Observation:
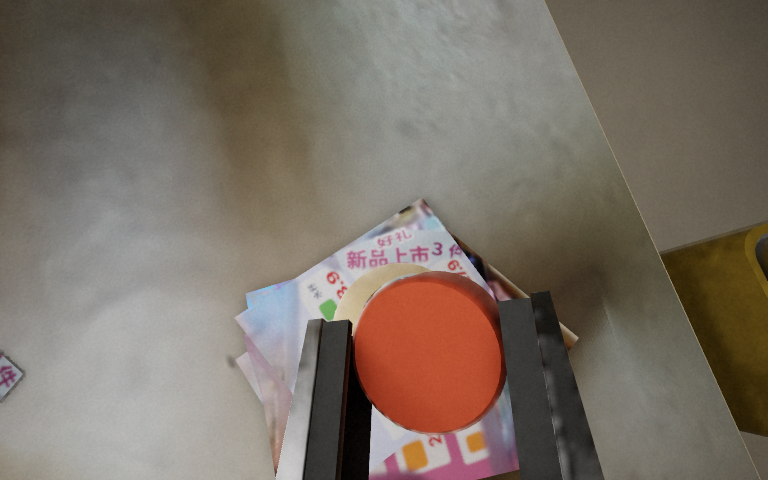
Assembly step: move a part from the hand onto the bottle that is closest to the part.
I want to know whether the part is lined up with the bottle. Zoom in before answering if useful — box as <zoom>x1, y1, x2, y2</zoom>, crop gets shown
<zoom>300, 260, 520, 480</zoom>
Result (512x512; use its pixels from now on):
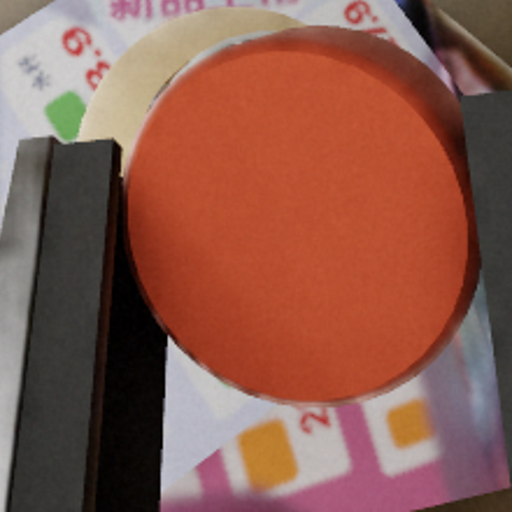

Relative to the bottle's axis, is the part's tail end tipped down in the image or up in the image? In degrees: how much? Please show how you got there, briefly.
Leading end at (323, 183)
20 mm back along its center line: (288, 224)
If it were straight, that would be at (362, 182)
The difference has a component of 42.2 px down in the image
At about 9.69 px/mm, that's 42.2 / 9.69 = 4.4 mm
Its tail end leans asin(4.4 / 20) = 13° that way, so its leading end points up in the image
Answer: 13° down

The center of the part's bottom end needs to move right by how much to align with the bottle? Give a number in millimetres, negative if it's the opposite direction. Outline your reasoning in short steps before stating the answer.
Leading end at (323, 183), bottle at (275, 159)
Gap along the axis ≈ 11.3 mm
Pushed straight on, it lands at (306, 184)
Its miss has a component of 30.2 px right
Scale that way ≈ 7.19 px/mm
Offset = 30.2 / 7.19 = 4.2 mm
Answer: -4.2

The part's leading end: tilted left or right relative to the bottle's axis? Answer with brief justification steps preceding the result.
Leading end at (323, 183)
20 mm back along its center line: (288, 224)
If it were straight, that would be at (362, 182)
The difference has a component of 71.1 px left
At about 9.26 px/mm, that's 71.1 / 9.26 = 7.7 mm
Its tail end leans asin(7.7 / 20) = 23° that way, so its leading end points right
Answer: right

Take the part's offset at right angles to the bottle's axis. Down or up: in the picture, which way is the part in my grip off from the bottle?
down

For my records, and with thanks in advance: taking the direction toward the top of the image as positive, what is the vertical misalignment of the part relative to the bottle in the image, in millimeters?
-3.3 mm
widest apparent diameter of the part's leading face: 327 px
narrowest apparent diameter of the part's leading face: 303 px
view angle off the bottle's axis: 9°
